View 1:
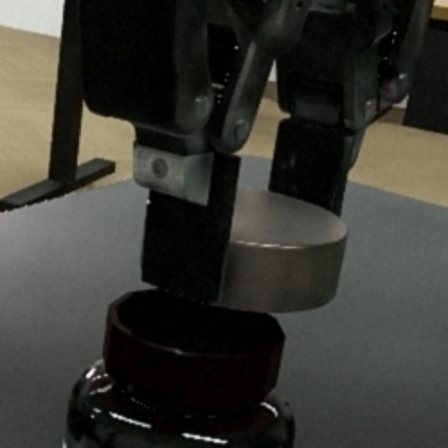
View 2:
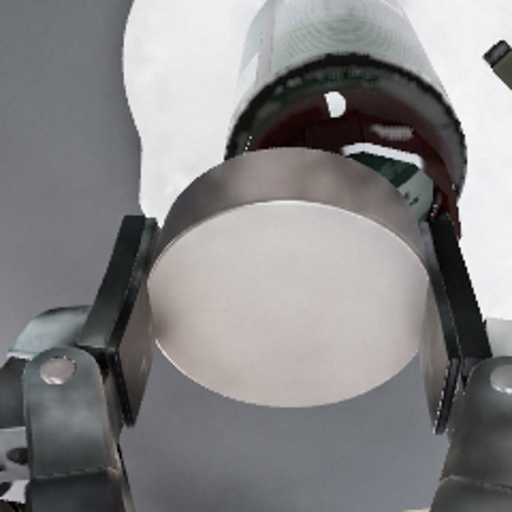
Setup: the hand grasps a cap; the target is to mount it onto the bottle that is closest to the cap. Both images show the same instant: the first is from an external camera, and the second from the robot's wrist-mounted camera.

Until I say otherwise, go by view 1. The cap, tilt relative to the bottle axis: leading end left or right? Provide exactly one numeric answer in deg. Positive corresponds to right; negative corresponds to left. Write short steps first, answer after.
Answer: Leading end at [238, 275]
10 mm back along its center line: [243, 241]
If it were straight, that would be at [243, 241]
The difference has a component of 0.1 px left
At about 3.69 px/mm, that's 0.1 / 3.69 = 0.0 mm
Its rear end leans asin(0.0 / 10) = 0° that way
Answer: 0
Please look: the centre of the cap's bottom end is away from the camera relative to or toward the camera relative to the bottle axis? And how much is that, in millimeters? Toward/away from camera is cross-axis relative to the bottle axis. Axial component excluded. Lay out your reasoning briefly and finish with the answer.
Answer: View 1: leading end at [238, 275], bottle at [196, 320]
View 2: leading end at [290, 259], bottle at [355, 237]
Let g be the gap along the axis, d the offset away from view 1's camera, and s the offset to the right in view 1
s ≈ 9.2 mm
In view 1 it looks 13.8 mm out along the axis: 0.93 g + 0.37 d - 0.01 s = 13.8
In view 2 it looks -13.8 mm across the axis (right is positive): -0.93 d - 0.38 s = -13.8
Solving: g = 10.5 mm, d = 11.1 mm
Answer: 11.1 mm away
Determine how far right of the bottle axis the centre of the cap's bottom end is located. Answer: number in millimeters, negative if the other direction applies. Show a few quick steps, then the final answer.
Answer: Leading end at [238, 275], bottle at [196, 320]
Gap along the axis ≈ 10.5 mm
Pushed straight on, it lands at [232, 310]
Its miss has a component of 33.5 px right
Scale that way ≈ 3.66 px/mm
Offset = 33.5 / 3.66 = 9.2 mm
Answer: 9.2
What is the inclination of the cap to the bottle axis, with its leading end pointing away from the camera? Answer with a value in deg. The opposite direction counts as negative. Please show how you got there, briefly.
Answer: If it were straight, the cap would be seen about 71° from end-on
It's seen about 71° from end-on
Its rear end leans 71 - 71 = 0°
Answer: 0
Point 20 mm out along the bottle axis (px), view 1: [207, 250]
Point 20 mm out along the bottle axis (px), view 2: [363, 296]
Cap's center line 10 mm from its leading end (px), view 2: [290, 291]
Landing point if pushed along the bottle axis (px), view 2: [290, 230]
